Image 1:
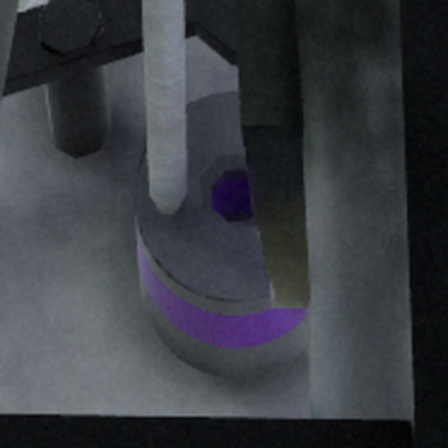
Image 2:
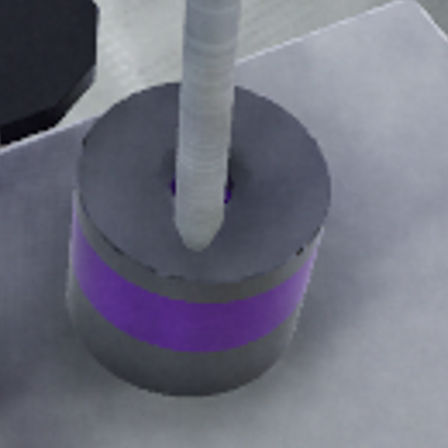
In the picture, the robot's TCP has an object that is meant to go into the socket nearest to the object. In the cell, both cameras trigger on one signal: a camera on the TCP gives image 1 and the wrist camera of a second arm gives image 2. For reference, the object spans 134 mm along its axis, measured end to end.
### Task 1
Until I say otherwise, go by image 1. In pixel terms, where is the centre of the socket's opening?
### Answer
[236, 190]

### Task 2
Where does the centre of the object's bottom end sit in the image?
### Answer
[168, 205]

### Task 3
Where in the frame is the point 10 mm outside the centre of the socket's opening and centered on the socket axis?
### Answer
[237, 153]

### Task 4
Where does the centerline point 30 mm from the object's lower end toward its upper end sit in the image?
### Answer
[164, 73]

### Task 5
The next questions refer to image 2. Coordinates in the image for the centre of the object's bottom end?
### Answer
[196, 241]

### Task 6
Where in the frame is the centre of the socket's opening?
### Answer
[203, 176]

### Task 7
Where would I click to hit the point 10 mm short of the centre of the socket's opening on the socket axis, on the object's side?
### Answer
[213, 118]

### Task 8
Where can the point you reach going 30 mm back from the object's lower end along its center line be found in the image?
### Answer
[210, 44]

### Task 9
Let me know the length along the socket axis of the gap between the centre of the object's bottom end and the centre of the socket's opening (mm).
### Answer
0.9 mm

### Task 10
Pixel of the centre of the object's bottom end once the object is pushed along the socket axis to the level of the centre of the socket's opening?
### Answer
[195, 246]

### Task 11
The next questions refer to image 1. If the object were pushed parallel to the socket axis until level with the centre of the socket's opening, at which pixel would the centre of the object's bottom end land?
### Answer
[168, 208]

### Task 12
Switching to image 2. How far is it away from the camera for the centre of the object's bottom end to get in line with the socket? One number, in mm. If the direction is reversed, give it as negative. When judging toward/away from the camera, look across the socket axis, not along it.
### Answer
9.5

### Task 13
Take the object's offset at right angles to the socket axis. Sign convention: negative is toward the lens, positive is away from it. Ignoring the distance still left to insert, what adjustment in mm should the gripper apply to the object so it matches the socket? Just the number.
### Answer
9.5

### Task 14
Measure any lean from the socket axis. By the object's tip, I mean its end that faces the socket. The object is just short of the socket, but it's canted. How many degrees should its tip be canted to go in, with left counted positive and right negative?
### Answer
+3.7°

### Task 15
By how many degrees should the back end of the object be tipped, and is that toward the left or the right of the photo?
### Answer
3.7°, toward the right.

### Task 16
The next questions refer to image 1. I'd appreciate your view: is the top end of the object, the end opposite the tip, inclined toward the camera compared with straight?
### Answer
No

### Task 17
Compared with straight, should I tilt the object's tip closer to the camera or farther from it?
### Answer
Farther from the camera.

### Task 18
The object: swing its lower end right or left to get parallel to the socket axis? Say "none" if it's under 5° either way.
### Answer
none
